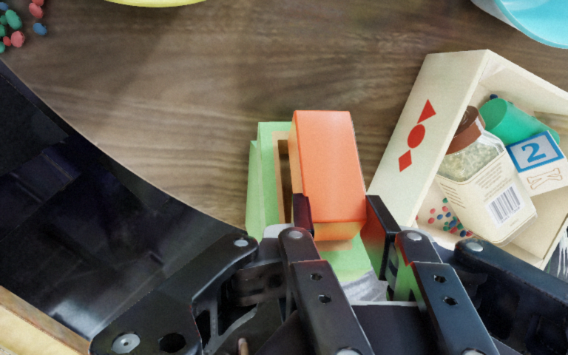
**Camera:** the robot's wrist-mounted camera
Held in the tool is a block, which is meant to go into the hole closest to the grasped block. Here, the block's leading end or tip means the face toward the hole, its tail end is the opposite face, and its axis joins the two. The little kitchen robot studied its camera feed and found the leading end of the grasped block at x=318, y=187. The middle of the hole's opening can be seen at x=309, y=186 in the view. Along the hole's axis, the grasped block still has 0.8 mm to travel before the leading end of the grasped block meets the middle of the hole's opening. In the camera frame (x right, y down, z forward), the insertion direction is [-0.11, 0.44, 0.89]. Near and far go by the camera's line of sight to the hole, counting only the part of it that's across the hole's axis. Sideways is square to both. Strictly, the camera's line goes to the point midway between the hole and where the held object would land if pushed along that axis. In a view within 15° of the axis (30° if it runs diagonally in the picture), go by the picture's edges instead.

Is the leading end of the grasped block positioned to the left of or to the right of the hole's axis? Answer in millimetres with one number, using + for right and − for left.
5
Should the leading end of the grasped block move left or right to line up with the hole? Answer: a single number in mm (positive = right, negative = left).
-5
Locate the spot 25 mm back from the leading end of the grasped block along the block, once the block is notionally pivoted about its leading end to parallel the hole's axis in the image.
x=328, y=165
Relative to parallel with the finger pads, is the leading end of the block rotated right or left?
Left
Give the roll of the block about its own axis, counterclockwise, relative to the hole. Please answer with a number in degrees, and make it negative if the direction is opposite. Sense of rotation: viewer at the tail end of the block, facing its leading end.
0
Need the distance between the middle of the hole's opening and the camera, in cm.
20.1 cm
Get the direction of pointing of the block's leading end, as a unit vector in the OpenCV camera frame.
[-0.14, 0.44, 0.89]
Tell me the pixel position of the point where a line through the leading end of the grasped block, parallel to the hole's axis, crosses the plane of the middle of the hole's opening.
x=318, y=187
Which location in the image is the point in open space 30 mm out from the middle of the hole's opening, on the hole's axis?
x=320, y=159
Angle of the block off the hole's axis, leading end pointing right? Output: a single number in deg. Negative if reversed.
-1
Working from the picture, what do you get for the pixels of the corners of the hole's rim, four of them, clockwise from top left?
x=277, y=139, x=329, y=138, x=345, y=238, x=286, y=242
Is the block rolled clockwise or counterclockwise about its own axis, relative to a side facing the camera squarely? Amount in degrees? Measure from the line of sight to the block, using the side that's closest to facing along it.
Counterclockwise, 32°
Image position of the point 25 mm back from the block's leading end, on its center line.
x=329, y=165
